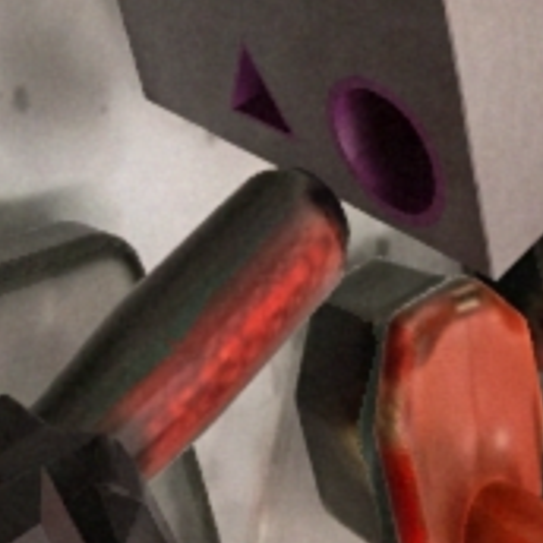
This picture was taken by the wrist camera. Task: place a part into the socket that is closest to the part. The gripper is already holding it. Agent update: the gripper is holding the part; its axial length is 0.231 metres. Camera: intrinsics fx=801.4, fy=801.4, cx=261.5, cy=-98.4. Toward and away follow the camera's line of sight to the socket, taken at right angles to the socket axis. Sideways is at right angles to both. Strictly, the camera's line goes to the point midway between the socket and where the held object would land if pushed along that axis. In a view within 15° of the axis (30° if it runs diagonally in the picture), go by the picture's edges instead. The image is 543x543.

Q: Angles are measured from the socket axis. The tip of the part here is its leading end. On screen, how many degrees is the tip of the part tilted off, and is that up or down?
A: 10°, up
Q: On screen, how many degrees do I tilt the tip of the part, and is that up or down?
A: 10°, down
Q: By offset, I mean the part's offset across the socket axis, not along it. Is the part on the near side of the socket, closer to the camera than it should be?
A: No
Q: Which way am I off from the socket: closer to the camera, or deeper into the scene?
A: Deeper into the scene.
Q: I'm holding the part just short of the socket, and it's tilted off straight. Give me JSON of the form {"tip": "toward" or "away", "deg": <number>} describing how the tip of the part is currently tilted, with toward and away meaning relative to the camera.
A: {"tip": "away", "deg": 2}
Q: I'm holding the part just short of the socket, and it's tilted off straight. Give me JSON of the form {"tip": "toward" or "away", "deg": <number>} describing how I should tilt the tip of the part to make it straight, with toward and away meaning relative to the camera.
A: {"tip": "toward", "deg": 2}
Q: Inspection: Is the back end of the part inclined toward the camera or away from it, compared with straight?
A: The back end is inclined 2° toward the camera.
